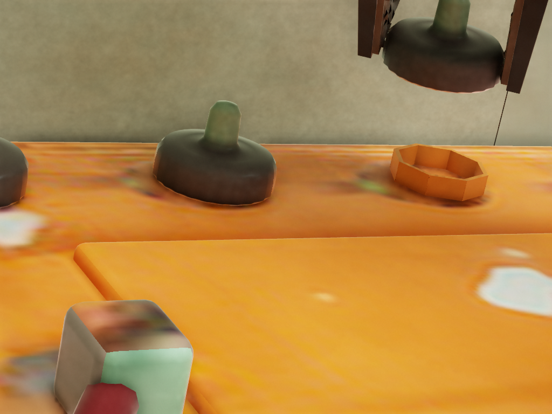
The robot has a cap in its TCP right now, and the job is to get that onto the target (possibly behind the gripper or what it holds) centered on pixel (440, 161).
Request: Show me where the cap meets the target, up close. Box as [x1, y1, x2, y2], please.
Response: [240, 0, 530, 290]
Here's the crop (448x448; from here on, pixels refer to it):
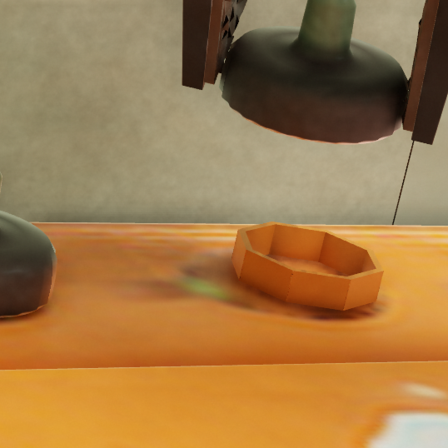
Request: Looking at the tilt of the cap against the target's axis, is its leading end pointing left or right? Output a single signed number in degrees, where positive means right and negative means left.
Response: 1
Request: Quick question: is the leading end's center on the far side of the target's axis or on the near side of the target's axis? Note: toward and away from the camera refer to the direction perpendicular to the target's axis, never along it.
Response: Near side
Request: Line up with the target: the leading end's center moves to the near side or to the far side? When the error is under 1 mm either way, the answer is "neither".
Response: Far side
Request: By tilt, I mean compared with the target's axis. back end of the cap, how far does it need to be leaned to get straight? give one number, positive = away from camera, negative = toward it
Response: +6°
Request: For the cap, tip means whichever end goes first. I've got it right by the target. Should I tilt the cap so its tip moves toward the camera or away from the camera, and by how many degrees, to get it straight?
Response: Tip toward the camera, 6°
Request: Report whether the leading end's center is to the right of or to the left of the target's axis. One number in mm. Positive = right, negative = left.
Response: -6.5
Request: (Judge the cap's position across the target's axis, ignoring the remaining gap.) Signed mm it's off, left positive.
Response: 6.5 mm
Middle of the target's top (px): (310, 249)
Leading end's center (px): (309, 107)
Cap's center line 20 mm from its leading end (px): (330, 10)
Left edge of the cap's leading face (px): (218, 88)
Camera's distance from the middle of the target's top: 53.6 cm
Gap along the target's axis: 32.4 mm
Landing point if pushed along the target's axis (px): (273, 263)
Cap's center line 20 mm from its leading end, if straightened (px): (333, 8)
